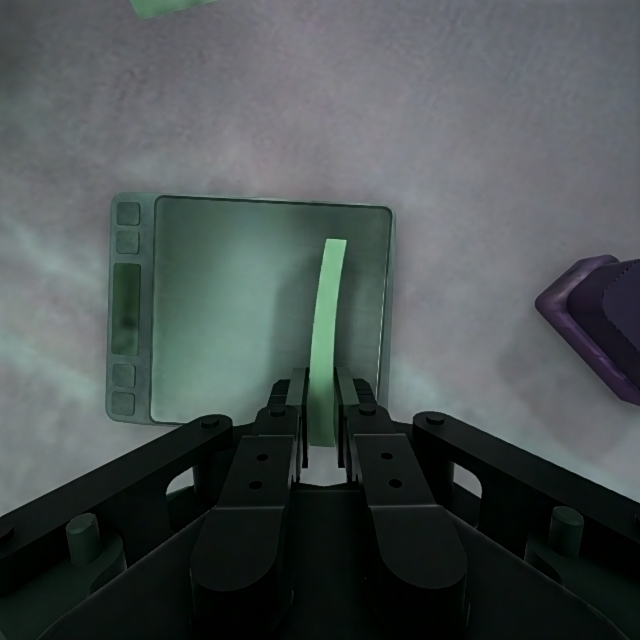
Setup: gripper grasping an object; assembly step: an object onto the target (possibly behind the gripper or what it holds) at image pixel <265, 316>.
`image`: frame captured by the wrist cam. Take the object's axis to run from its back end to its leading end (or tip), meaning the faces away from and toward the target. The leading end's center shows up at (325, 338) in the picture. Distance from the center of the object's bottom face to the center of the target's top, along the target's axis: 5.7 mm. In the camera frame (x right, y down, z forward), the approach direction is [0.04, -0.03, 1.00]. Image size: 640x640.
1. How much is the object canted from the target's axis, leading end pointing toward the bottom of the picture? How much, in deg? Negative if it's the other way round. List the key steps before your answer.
Leading end at (325, 338)
10 mm back along its center line: (325, 341)
If it were straight, that would be at (324, 340)
The difference has a component of 1.7 px toward the bottom of the picture
At about 2.6 px/mm, that's 1.7 / 2.6 = 0.7 mm
Its back end leans asin(0.7 / 10) = 4° that way, so its leading end points toward the top of the picture
Answer: -4

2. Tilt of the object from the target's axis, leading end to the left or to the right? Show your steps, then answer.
Leading end at (325, 338)
10 mm back along its center line: (325, 341)
If it were straight, that would be at (324, 340)
The difference has a component of 1.1 px to the right
At about 2.6 px/mm, that's 1.1 / 2.6 = 0.4 mm
Its back end leans asin(0.4 / 10) = 2° that way, so its leading end points to the left
Answer: left

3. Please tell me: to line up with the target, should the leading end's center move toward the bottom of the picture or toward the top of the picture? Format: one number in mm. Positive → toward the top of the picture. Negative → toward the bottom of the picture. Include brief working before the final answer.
Leading end at (325, 338), target at (265, 316)
Gap along the axis ≈ 5.7 mm
Pushed straight on, it lands at (325, 337)
Its miss has a component of 20.3 px toward the bottom of the picture
Scale that way ≈ 2.35 px/mm
Offset = 20.3 / 2.35 = 8.6 mm
Answer: 8.6
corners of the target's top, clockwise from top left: (153, 193), (393, 205), (378, 440), (142, 423)
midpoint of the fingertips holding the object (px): (321, 397)
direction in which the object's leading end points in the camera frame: [-0.01, -0.09, 1.00]
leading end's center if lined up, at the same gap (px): (263, 317)
